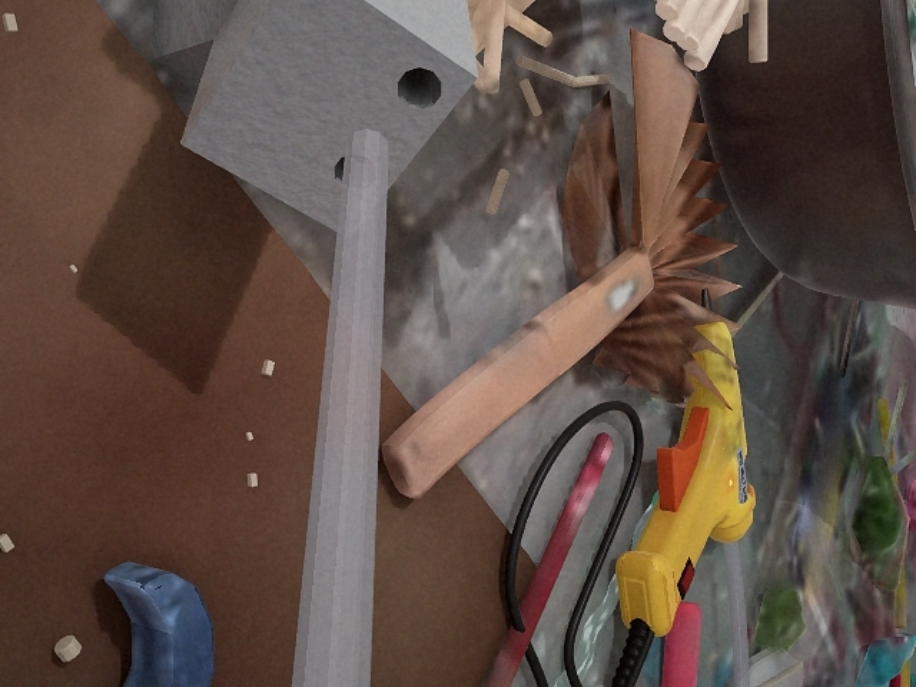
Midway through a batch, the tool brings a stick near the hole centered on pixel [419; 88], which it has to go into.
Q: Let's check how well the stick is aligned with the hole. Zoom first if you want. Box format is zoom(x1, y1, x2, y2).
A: zoom(290, 20, 570, 300)
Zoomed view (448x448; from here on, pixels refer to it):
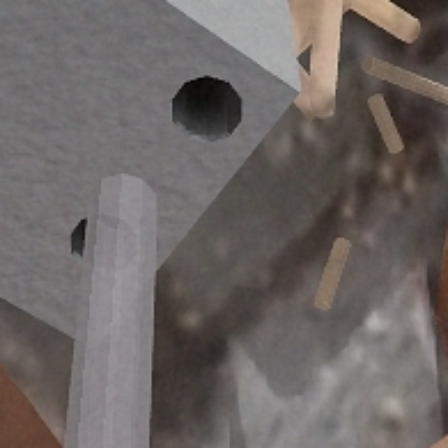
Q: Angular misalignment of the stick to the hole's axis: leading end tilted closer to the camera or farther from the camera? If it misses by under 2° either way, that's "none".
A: none
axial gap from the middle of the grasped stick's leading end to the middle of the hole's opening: 0.016 m
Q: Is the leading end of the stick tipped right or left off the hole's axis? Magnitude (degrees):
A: right, 1°
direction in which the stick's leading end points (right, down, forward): [-0.04, -0.65, 0.76]
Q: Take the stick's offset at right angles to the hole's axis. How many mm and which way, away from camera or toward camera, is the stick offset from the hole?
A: 3 mm away from the camera.
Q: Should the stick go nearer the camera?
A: Yes
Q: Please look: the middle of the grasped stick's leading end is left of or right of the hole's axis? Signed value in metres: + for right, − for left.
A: -0.009
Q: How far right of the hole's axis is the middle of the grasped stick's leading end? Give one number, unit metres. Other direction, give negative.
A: -0.009
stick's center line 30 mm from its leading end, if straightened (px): x=117, y=370
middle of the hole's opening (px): x=207, y=109
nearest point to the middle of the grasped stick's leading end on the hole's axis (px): x=210, y=178
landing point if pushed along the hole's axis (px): x=126, y=132
